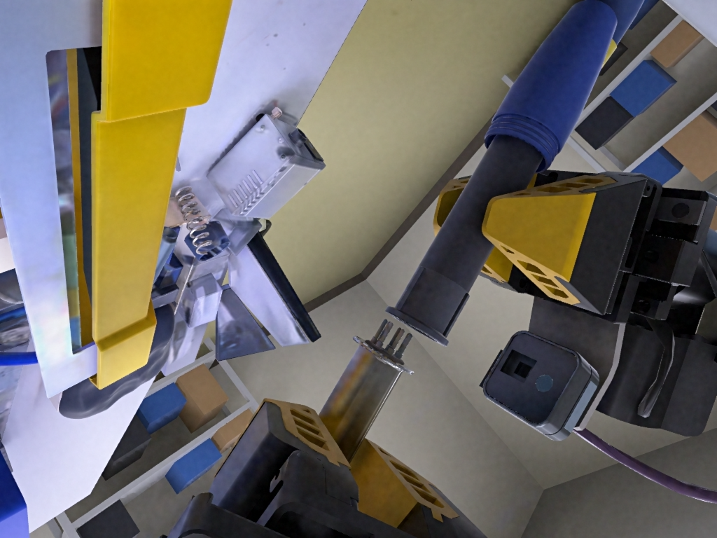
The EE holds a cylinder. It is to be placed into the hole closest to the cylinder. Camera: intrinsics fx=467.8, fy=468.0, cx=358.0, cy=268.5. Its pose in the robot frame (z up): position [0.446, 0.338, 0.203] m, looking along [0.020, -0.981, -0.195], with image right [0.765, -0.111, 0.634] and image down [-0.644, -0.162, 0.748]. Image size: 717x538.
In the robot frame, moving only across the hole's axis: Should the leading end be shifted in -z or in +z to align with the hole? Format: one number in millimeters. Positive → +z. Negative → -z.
5.5
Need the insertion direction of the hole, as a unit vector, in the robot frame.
[0.94, 0.00, -0.33]
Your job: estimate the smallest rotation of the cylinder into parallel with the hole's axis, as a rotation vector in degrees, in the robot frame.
[0, 0, -1]
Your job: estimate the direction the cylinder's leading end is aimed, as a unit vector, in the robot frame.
[0.94, 0.02, -0.33]
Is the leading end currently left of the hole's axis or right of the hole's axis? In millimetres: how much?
Left, 6.1 mm
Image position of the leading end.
(399, 326)
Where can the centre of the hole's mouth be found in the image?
(415, 328)
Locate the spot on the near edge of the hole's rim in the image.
(415, 328)
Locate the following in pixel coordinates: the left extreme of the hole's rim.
(393, 316)
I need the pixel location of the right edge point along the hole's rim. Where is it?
(437, 341)
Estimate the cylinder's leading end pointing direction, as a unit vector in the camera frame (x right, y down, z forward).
[0.51, -0.86, 0.07]
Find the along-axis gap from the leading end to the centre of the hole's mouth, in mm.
2.9 mm
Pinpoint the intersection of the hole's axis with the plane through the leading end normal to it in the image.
(411, 334)
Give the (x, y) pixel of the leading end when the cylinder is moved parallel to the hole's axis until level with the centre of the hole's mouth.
(402, 320)
